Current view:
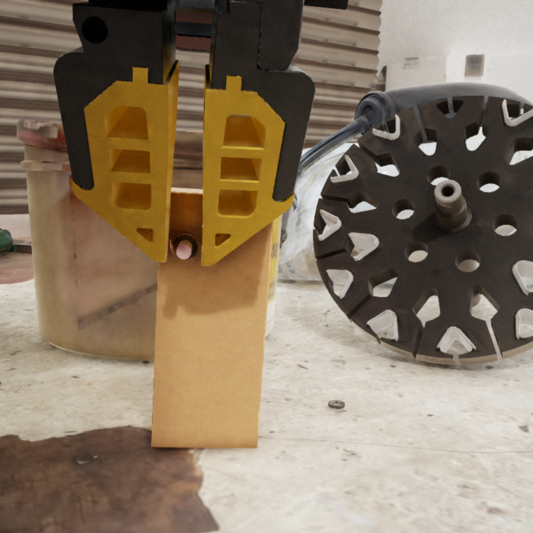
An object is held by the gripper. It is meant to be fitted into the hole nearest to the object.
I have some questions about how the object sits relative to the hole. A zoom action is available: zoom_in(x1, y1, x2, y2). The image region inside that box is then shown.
zoom_in(130, 200, 230, 300)
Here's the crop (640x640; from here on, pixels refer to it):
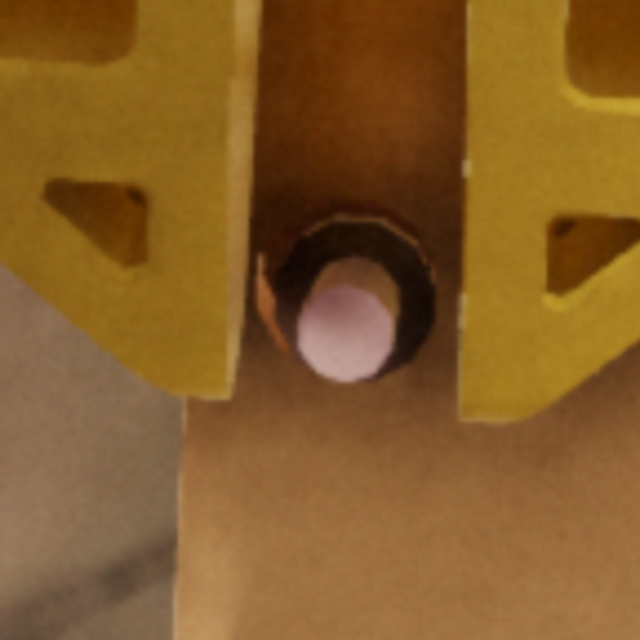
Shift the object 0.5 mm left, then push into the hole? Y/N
No. Swing the object's tail end 3° down in the image, pivoting on its leading end. Then make that move, and push it straight in.
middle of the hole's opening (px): (346,286)
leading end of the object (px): (356,295)
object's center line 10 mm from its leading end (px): (352,316)
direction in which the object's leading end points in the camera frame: [-0.11, -0.13, 0.98]
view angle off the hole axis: 8°
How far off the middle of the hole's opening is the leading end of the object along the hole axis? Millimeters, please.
Unclear from nearly end-on: about 0 to 19 mm. A look from the side would settle it.
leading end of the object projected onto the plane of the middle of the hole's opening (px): (356,287)
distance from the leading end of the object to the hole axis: 0.5 mm
